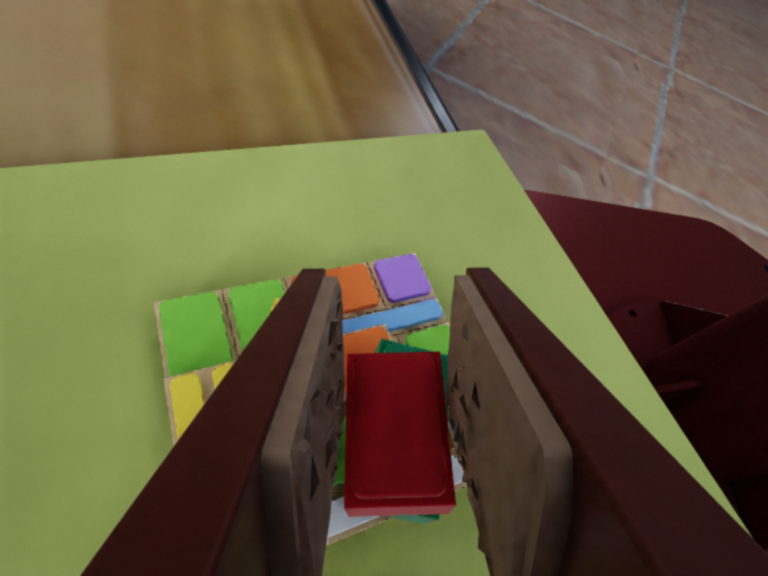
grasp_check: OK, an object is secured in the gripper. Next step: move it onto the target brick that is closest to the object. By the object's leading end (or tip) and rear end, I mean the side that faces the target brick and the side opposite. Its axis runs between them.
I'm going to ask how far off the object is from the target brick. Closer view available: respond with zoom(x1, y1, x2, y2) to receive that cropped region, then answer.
zoom(140, 166, 550, 576)
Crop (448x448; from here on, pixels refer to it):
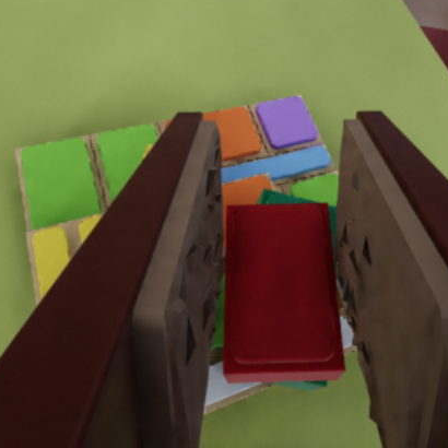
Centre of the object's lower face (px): (279, 298)
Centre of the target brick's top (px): (295, 274)
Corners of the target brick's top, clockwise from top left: (270, 189), (339, 206), (325, 376), (240, 358)
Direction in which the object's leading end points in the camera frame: [0.01, 0.55, 0.83]
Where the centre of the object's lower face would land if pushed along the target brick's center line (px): (272, 304)

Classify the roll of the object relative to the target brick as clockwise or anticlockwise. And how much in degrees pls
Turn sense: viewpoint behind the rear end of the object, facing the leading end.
Anticlockwise, 11 degrees

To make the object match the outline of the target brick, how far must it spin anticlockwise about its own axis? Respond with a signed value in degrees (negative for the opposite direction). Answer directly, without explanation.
-11

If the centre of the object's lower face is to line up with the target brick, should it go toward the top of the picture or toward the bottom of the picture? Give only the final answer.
Up

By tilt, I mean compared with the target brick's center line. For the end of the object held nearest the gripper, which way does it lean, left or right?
left
